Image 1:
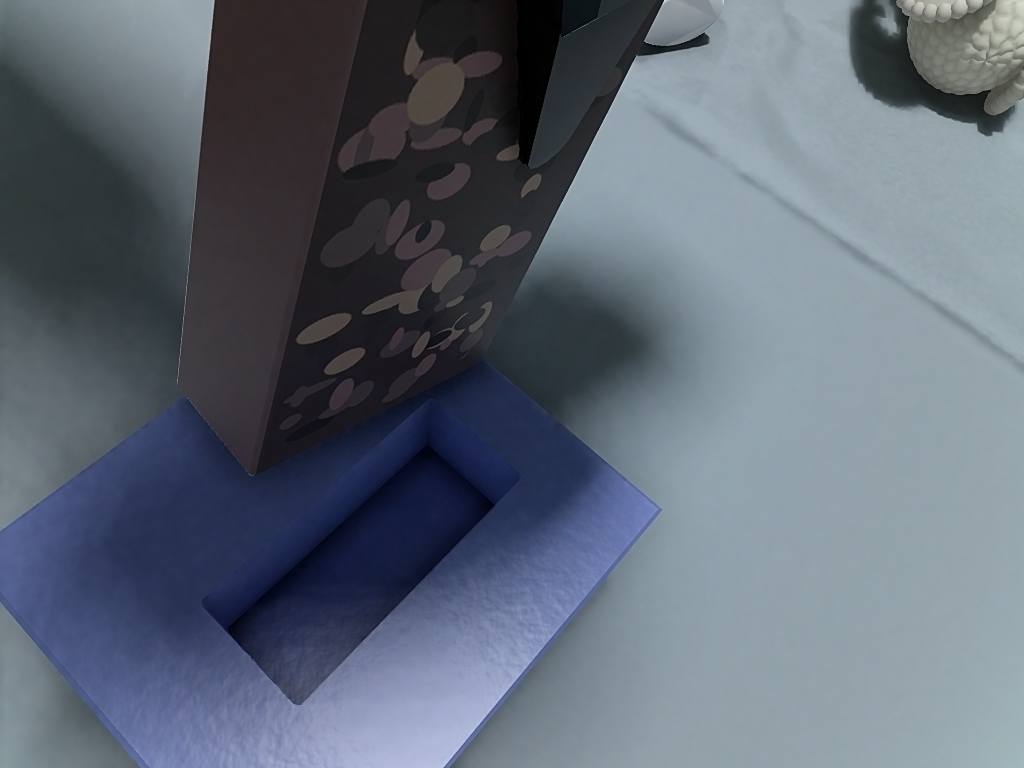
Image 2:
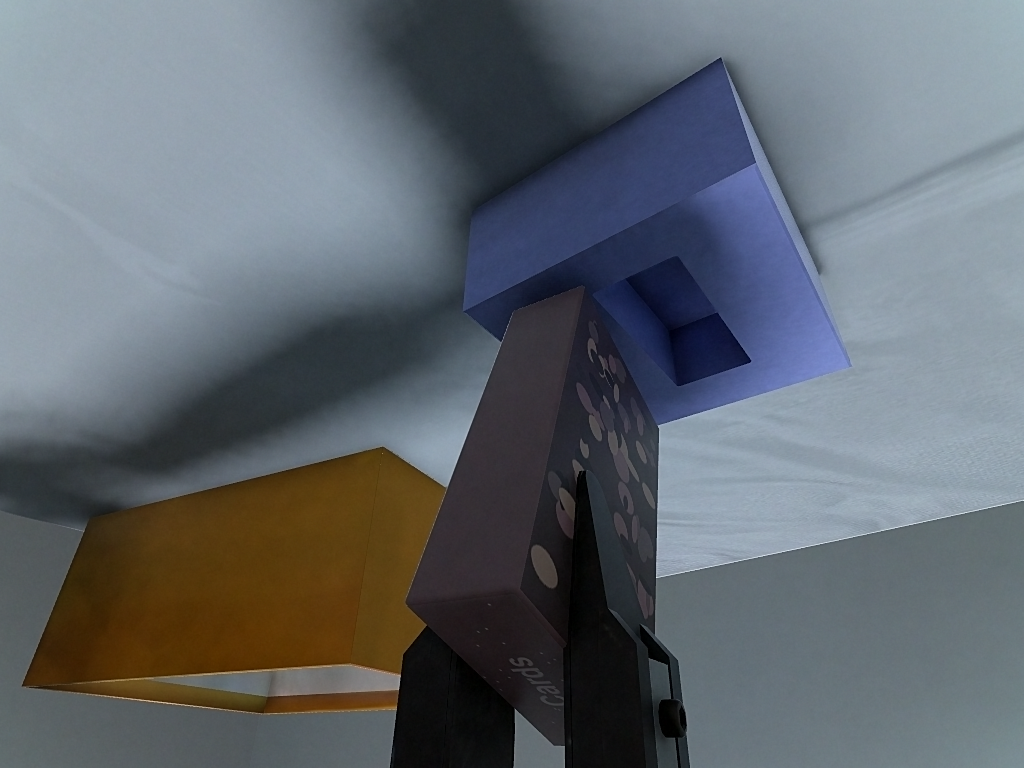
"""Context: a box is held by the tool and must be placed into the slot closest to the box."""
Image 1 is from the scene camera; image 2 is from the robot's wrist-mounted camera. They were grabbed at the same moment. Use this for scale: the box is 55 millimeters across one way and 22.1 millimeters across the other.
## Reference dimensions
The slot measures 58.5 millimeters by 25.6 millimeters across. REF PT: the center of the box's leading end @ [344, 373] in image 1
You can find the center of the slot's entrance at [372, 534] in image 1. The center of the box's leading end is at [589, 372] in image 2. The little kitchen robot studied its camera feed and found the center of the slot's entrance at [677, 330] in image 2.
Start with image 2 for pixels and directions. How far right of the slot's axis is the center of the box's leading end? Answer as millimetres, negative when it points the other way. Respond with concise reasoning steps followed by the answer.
Leading end at [589, 372], slot at [677, 330]
Gap along the axis ≈ 14.9 mm
Pushed straight in, it lands at [587, 332]
Its miss has a component of 90.0 px left
Scale that way ≈ 3.36 px/mm
Offset = 90.0 / 3.36 = 26.8 mm
Answer: -26.8
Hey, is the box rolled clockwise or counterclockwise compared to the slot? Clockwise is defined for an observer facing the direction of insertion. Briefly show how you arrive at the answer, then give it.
Across its leading end, its midline runs from [556, 382] to [625, 362]
Matched to the slot, that would run from [557, 385] to [623, 359]
So it's rolled about 6° clockwise
Answer: clockwise
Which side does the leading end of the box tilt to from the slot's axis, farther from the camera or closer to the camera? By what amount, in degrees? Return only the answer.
18° farther
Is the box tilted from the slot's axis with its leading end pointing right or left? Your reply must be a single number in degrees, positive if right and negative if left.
6
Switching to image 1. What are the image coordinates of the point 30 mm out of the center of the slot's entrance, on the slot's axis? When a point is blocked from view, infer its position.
[367, 475]
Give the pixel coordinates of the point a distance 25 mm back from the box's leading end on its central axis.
[377, 274]
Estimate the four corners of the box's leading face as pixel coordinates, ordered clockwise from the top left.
[174, 385], [414, 294], [482, 363], [250, 480]
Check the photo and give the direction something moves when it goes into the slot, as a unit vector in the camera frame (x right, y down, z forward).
[-0.14, 0.48, 0.87]
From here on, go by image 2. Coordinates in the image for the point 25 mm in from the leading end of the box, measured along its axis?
[579, 432]
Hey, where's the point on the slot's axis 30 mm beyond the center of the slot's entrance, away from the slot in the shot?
[692, 416]
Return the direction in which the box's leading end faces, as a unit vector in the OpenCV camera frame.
[0.20, -0.63, 0.75]
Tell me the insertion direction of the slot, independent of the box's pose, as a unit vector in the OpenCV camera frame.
[0.02, -0.84, 0.55]
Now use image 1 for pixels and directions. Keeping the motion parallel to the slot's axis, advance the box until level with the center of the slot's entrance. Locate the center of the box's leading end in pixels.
[348, 408]
